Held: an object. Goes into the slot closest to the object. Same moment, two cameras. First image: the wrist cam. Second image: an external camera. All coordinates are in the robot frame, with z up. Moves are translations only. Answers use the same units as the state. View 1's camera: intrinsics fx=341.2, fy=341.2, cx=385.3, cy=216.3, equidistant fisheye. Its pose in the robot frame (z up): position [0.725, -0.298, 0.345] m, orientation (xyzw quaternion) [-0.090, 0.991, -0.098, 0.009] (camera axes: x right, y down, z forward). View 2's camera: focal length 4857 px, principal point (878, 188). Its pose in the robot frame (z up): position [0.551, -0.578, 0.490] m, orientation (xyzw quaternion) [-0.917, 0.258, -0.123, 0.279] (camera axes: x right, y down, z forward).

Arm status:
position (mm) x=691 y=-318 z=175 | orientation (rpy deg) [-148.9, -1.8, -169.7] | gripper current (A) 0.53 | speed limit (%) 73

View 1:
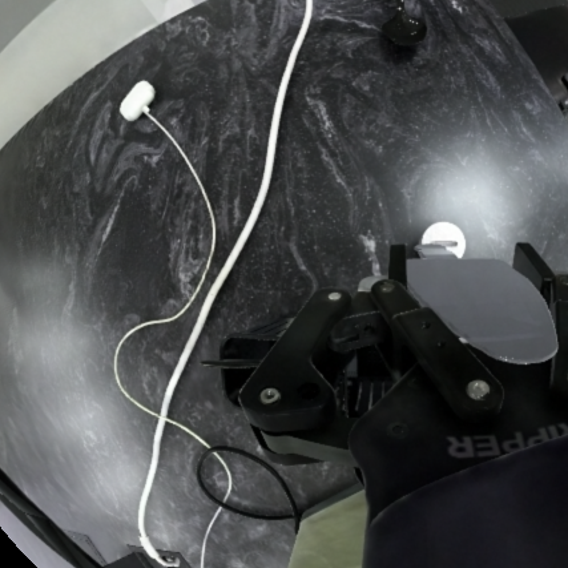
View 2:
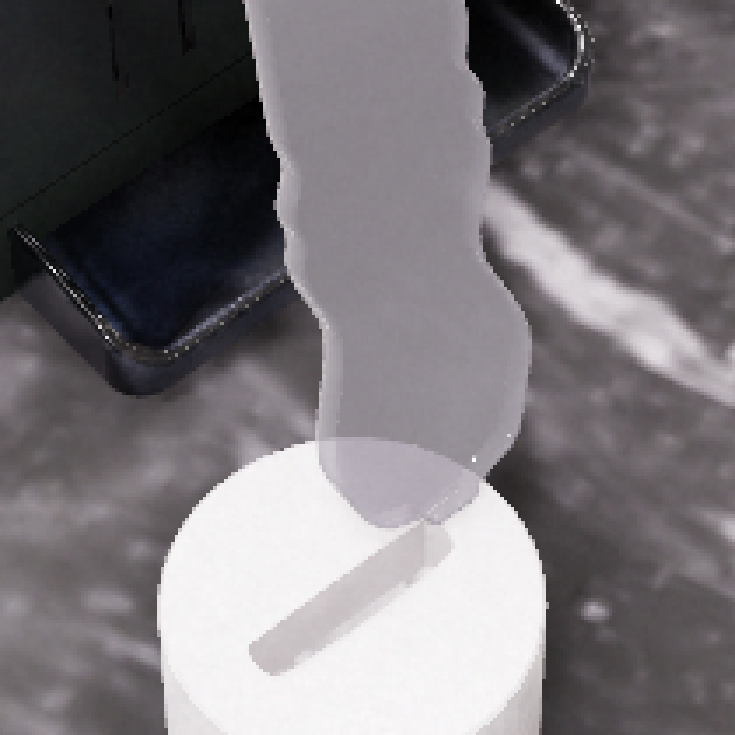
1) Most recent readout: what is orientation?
[-148.9, -1.8, -169.7]

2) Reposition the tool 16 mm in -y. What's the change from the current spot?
x=0 y=-16 z=0
